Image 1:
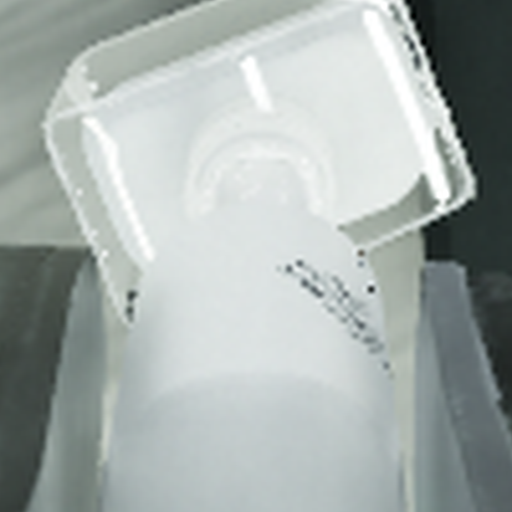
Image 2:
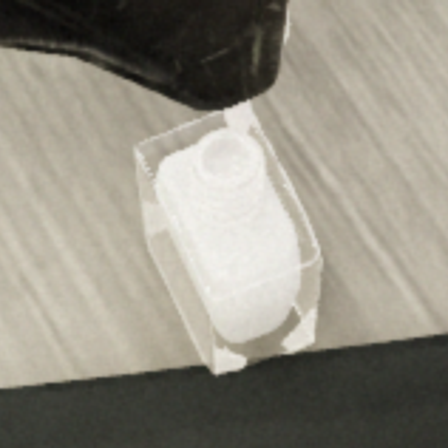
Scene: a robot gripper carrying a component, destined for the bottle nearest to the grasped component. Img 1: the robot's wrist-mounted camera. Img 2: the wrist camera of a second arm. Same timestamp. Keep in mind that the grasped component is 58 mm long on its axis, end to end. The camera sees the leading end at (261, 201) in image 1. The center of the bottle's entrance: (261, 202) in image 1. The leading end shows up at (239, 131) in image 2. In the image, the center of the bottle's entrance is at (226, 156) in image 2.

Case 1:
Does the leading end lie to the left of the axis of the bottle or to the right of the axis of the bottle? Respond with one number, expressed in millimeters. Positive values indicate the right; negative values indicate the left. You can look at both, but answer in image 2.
+2.0

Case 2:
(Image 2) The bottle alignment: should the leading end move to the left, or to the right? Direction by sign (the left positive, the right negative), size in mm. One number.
+2.0

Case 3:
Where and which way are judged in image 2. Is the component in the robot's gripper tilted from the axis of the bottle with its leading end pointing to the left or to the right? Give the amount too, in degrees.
Right, 1°

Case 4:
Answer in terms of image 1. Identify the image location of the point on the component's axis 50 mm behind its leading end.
(254, 460)

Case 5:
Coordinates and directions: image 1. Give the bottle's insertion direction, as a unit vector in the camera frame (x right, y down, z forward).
[-0.05, -0.13, 0.99]

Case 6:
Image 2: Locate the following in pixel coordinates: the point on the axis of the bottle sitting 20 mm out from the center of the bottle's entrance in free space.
(224, 85)

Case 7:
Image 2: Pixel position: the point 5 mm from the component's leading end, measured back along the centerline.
(238, 112)

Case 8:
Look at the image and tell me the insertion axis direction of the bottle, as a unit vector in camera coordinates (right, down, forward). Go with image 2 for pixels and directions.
[0.11, 0.34, 0.93]

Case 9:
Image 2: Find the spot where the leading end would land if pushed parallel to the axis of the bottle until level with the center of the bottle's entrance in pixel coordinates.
(239, 155)

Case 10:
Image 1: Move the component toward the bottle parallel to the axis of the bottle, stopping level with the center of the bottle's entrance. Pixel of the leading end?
(260, 177)
